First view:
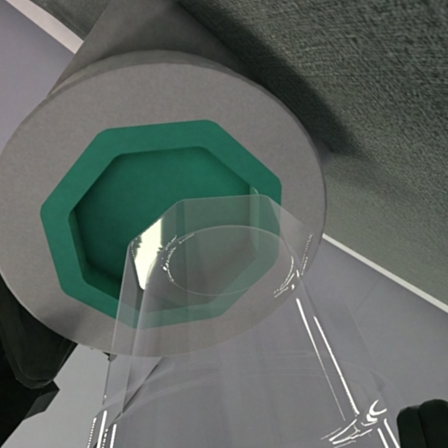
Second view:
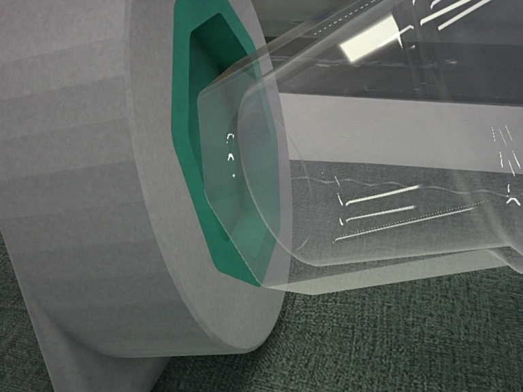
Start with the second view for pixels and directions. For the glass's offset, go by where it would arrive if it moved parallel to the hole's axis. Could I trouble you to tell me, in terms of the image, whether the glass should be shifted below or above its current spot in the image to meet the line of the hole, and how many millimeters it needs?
Above, 13.3 mm
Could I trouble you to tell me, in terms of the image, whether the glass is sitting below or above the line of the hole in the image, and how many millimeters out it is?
Below, 13.3 mm
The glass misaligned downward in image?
Yes
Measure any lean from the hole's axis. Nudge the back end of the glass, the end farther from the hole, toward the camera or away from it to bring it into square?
Away from it
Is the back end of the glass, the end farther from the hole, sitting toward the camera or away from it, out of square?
Toward the camera
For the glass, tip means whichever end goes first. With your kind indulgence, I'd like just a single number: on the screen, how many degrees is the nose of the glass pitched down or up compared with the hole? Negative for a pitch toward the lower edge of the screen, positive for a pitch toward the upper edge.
-11°
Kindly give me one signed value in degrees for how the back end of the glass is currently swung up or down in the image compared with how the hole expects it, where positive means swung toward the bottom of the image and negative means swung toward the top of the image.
-11°
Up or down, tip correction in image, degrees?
Up 11°
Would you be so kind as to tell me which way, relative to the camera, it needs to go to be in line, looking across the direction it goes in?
Away from the camera
